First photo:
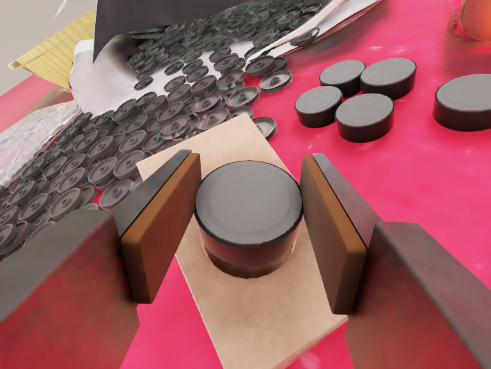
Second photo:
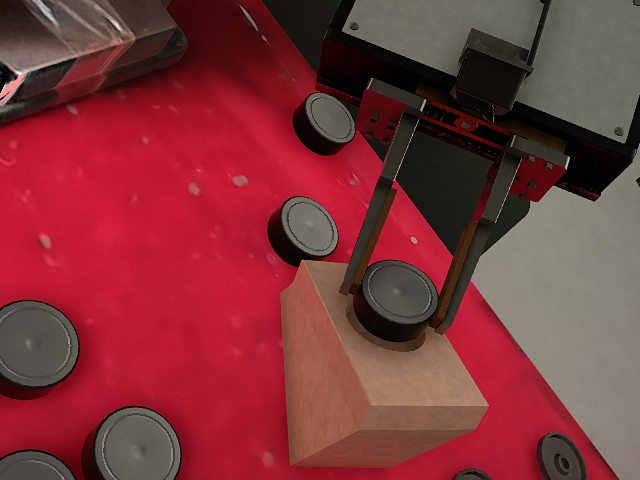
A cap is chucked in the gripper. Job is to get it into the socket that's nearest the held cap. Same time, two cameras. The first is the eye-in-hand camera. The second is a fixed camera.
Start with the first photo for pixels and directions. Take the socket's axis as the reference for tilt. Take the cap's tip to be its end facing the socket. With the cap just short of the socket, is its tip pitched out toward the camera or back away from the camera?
Out toward the camera
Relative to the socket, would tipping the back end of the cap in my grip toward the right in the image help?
No
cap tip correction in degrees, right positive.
2
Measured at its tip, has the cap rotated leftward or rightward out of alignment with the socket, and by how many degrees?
Leftward, 2°
